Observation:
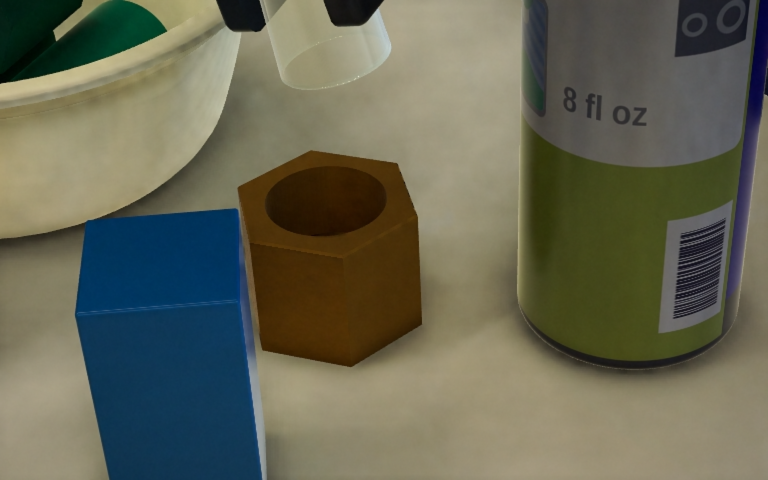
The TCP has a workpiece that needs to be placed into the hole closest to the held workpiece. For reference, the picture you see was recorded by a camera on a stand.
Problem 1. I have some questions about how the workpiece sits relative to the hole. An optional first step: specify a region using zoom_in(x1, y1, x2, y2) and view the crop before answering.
zoom_in(110, 10, 440, 340)
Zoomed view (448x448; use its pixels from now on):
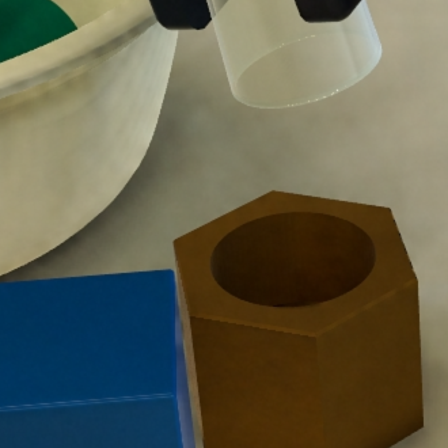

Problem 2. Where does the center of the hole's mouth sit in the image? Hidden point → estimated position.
[293, 258]

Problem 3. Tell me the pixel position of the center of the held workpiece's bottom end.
[306, 69]

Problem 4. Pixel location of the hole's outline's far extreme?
[289, 212]

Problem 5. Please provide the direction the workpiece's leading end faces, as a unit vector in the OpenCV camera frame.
[0.25, 0.82, 0.51]

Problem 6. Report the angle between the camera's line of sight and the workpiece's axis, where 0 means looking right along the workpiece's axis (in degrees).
66

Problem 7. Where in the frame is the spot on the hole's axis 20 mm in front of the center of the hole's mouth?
[284, 155]

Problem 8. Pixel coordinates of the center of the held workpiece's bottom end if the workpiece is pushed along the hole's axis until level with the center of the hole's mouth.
[319, 251]

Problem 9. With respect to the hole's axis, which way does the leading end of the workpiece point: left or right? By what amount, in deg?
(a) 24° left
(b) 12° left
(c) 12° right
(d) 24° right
c

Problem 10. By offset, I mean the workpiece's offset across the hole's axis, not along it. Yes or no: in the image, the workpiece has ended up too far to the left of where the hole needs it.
No

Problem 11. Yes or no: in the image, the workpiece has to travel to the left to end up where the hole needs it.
Yes

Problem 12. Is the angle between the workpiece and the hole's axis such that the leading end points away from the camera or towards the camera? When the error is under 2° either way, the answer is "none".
towards

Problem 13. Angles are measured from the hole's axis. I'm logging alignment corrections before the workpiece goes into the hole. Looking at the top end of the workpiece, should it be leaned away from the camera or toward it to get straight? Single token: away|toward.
toward

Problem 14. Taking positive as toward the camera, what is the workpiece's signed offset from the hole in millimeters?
-1.5 mm

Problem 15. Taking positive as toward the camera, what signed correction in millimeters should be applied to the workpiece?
+1.5 mm
